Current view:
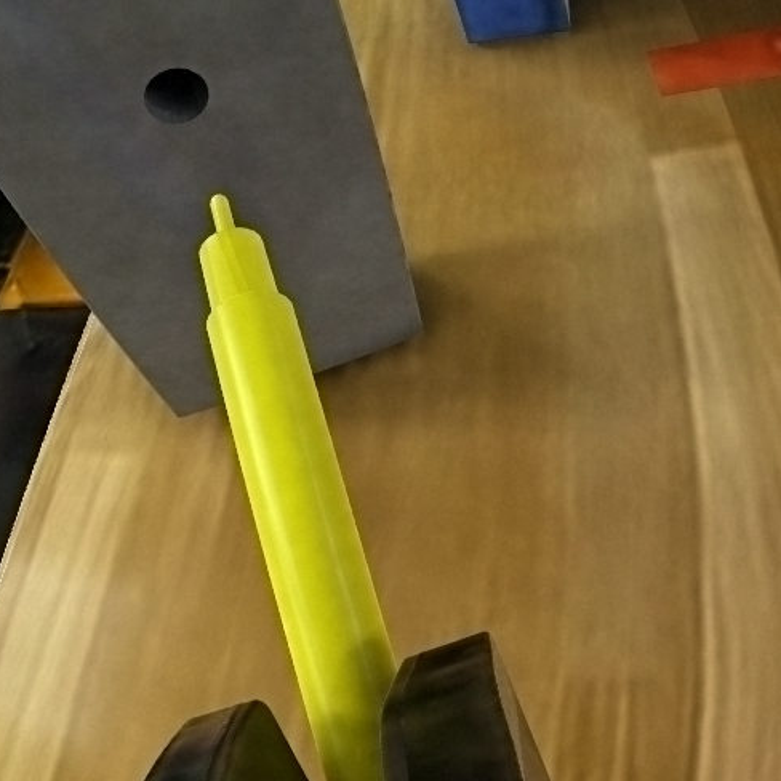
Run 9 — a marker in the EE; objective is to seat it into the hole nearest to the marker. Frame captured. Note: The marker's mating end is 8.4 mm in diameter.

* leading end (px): [217, 196]
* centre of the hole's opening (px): [176, 96]
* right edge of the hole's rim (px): [208, 90]
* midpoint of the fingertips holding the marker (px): [359, 764]
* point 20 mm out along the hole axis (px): [189, 171]
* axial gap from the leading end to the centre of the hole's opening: 22.8 mm
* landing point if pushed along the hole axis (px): [198, 109]
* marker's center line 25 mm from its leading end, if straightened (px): [249, 334]
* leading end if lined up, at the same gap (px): [192, 183]

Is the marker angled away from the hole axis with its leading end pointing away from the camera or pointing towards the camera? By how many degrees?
7° towards

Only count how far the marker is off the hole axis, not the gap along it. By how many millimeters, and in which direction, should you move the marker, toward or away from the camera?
3.2 mm toward the camera

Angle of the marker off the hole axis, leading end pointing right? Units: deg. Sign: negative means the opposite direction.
-1

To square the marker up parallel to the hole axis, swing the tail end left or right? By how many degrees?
1° left
